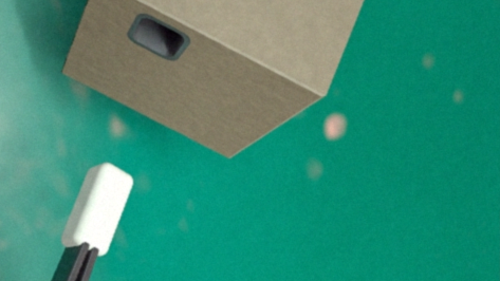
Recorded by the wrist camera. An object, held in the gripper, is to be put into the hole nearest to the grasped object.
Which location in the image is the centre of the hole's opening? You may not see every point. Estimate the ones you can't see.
(157, 38)

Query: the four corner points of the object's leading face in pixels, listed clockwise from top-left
(87, 165), (106, 157), (138, 176), (117, 183)

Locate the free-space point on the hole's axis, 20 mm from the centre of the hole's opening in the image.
(121, 115)

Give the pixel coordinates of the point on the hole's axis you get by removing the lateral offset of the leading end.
(100, 158)

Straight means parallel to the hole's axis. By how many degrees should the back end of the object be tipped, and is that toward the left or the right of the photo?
3°, toward the left.

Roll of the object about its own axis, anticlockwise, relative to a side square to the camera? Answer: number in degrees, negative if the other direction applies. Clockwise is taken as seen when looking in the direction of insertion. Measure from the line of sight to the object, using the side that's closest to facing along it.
-24

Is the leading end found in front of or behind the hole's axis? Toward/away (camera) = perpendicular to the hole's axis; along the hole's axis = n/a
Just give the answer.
Behind

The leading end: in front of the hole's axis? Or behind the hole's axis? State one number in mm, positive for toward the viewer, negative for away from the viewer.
-4.0

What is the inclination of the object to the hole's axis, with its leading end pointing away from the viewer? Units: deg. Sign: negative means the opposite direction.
4

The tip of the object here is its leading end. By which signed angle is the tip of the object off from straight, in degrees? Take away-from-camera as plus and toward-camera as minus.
+4°

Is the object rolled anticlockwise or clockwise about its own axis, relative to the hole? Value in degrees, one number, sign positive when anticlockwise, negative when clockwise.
-17

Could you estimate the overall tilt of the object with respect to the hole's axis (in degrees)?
5
